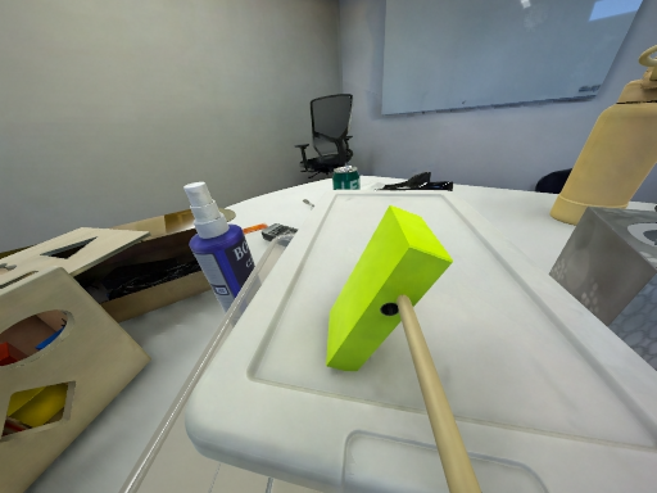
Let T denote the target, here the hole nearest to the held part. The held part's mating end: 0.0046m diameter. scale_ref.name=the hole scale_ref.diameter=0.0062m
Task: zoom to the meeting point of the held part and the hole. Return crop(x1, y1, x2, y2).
crop(370, 230, 510, 370)
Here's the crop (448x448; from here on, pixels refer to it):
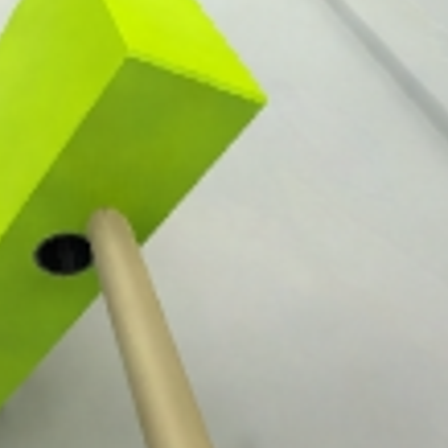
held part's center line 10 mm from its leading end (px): (129, 295)
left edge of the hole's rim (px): (38, 259)
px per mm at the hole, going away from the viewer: 6.1
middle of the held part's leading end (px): (104, 218)
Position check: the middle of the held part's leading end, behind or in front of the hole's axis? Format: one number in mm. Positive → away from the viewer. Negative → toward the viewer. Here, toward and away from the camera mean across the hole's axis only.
-6.1
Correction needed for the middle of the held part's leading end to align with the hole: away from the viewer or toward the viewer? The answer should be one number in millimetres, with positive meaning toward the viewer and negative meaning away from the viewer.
-6.1
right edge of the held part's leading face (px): (125, 214)
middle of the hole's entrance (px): (66, 254)
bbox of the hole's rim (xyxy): [38, 235, 94, 273]
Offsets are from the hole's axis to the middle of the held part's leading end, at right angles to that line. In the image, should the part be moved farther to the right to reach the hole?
No
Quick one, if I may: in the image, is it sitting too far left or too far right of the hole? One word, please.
right
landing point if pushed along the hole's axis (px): (101, 208)
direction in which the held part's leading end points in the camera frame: [0.07, -0.50, 0.86]
